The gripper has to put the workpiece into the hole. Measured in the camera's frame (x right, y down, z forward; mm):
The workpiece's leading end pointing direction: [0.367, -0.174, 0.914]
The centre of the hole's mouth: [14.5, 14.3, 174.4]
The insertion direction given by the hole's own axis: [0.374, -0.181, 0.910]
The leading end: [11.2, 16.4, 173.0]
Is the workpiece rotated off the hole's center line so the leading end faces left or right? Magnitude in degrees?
0°

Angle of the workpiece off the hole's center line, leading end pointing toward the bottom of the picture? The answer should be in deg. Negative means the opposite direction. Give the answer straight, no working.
0

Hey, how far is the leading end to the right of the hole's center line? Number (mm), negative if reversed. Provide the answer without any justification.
-2.4

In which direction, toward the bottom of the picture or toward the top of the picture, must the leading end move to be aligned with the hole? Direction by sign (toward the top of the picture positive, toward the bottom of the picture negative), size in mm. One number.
1.8
